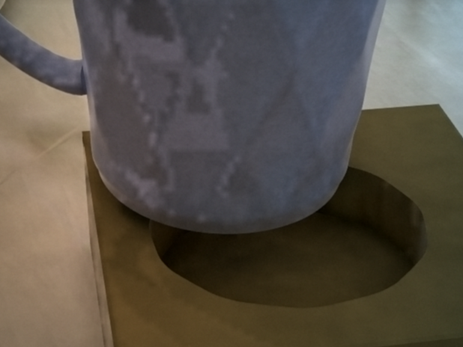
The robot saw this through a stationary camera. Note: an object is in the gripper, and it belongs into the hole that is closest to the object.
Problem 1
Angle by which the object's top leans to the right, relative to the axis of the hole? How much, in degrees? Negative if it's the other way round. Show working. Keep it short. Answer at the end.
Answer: Lower end at [220, 160]
30 mm back along its center line: [225, 65]
If it were straight, that would be at [219, 61]
The difference has a component of 5.9 px to the right
At about 3.8 px/mm, that's 5.9 / 3.8 = 1.6 mm
Its top leans asin(1.6 / 30) = 3° that way, so its lower end points to the left
=> 3
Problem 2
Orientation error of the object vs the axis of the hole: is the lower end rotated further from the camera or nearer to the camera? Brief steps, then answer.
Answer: If it were straight, the object would be seen about 61° from end-on
It's seen about 56° from end-on
Its top leans 61 - 56 = 5° nearer to the camera, so its lower end points further from the camera
=> Further
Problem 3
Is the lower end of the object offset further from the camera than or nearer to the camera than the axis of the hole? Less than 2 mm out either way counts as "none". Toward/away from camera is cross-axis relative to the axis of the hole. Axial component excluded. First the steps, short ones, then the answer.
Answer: Lower end at [220, 160], hole at [288, 224]
Gap along the axis ≈ 5.7 mm
Pushed straight in, it lands at [220, 177]
Its miss has a component of 46.1 px further from the camera
Scale that way ≈ 1.92 px/mm
Offset = 46.1 / 1.92 = 24.0 mm
=> Further
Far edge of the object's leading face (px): [224, 97]
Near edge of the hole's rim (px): [291, 308]
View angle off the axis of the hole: 57°
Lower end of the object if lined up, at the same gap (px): [289, 206]
